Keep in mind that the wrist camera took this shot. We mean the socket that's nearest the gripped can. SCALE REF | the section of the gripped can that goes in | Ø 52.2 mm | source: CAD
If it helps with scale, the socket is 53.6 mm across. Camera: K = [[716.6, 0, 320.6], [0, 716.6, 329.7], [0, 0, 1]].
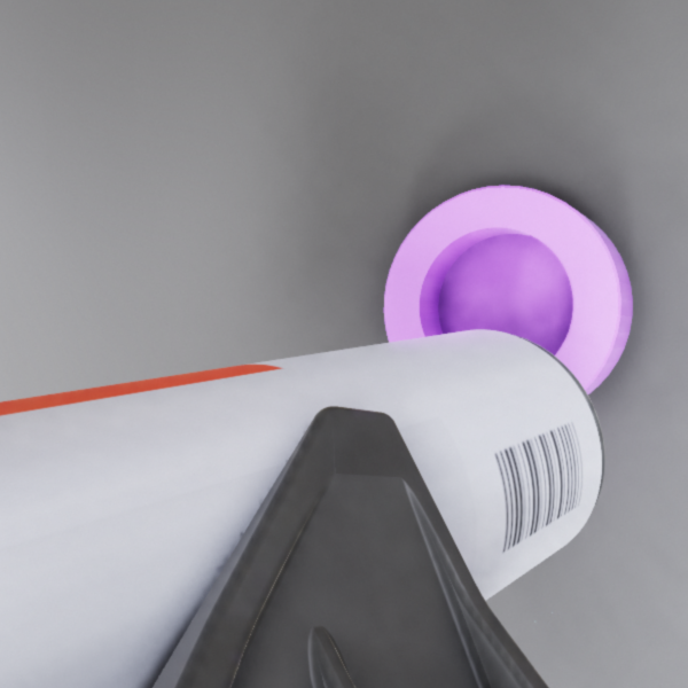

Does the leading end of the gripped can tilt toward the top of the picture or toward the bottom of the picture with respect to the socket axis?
Up
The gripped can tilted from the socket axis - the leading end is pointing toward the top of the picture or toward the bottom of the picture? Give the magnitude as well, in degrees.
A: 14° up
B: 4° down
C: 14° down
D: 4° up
D
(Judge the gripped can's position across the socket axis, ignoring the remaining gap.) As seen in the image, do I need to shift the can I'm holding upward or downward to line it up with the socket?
upward
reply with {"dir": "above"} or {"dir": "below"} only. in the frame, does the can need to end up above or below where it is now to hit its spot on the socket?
{"dir": "above"}
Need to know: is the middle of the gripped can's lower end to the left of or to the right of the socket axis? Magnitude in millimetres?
25.5 mm right
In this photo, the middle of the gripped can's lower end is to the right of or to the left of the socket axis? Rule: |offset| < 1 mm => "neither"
Right
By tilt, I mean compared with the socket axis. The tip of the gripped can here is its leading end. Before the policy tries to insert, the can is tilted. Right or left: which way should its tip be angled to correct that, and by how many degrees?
Left, 13 degrees
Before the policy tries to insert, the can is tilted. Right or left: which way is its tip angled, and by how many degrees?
Right, 13 degrees
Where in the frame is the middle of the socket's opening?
(491,305)
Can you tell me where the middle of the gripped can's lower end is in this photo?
(494,442)
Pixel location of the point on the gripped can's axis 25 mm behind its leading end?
(432,466)
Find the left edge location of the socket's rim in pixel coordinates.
(419,306)
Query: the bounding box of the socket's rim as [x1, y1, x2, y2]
[419, 227, 573, 383]
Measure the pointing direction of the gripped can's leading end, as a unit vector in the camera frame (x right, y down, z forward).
[0.68, -0.08, 0.73]
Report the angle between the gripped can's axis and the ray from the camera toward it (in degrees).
32
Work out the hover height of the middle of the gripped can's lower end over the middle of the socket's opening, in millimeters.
81.1
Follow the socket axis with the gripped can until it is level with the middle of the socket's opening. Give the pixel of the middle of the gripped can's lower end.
(568,408)
